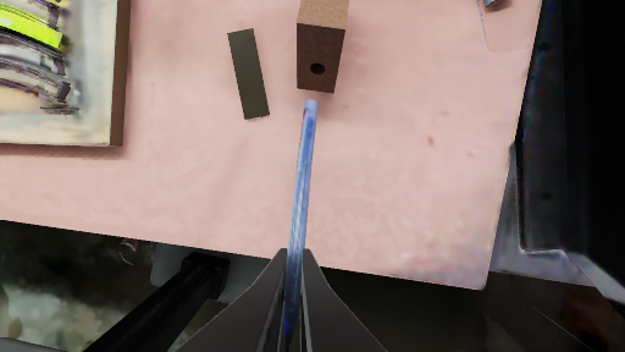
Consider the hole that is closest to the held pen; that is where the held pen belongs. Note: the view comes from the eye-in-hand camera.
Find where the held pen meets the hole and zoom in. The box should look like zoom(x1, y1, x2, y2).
zoom(270, 20, 410, 160)
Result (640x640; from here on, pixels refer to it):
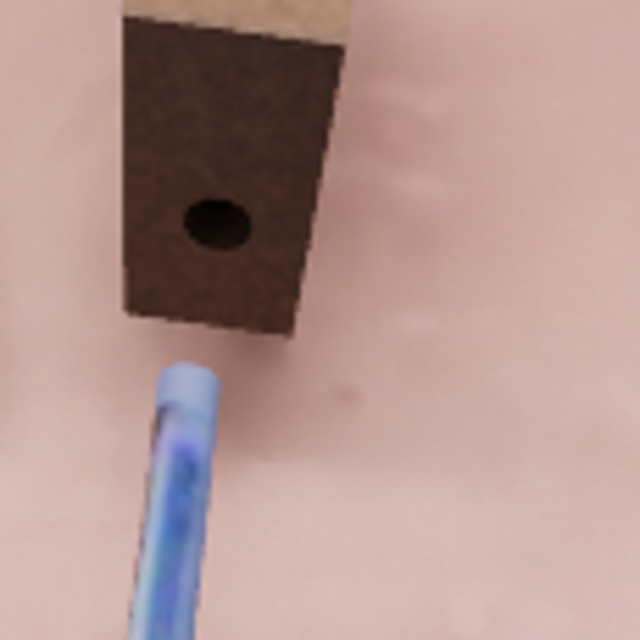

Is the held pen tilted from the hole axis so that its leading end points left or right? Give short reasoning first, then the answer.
Leading end at [188, 383]
20 mm back along its center line: [174, 532]
If it were straight, that would be at [165, 524]
The difference has a component of 9.9 px right
At about 8.85 px/mm, that's 9.9 / 8.85 = 1.1 mm
Its back end leans asin(1.1 / 20) = 3° that way, so its leading end points left
=> Left

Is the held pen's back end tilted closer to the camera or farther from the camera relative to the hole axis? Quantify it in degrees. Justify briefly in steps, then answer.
If it were straight, the held pen would be seen about 51° from end-on
It's seen about 55° from end-on
Its back end leans 55 - 51 = 4° farther from the camera, so its leading end points closer to the camera
=> Farther, 4°

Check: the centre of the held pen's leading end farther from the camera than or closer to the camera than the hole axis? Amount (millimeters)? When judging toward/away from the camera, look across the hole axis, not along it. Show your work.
Leading end at [188, 383], hole at [218, 224]
Gap along the axis ≈ 22.4 mm
Pushed straight in, it lands at [212, 242]
Its miss has a component of 18.9 px farther from the camera
Scale that way ≈ 6.09 px/mm
Offset = 18.9 / 6.09 = 3.1 mm
=> Farther, 3.1 mm

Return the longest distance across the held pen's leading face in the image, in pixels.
63 px

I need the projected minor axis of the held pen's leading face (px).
37 px

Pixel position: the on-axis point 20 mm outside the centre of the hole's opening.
[197, 350]

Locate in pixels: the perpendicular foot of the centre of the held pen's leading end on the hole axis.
[194, 367]

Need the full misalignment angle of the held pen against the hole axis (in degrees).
5°
